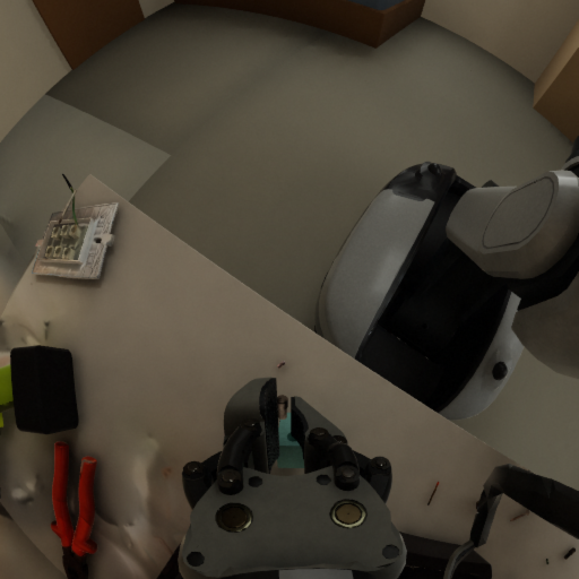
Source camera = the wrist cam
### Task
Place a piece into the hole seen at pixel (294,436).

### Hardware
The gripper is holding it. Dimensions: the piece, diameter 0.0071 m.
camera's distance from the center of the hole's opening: 21.0 cm

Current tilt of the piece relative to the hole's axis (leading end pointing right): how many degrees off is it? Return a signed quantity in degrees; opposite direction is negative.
-3

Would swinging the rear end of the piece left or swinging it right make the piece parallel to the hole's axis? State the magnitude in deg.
3° left
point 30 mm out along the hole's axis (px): (292, 401)
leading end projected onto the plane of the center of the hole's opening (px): (284, 437)
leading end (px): (282, 417)
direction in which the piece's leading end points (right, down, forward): [0.01, 0.97, 0.25]

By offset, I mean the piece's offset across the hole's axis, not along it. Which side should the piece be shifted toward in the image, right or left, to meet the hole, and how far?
Right, 7.0 mm

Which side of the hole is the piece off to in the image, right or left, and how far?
Left, 7.0 mm
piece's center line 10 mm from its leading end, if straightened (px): (281, 405)
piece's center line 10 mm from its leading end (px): (282, 405)
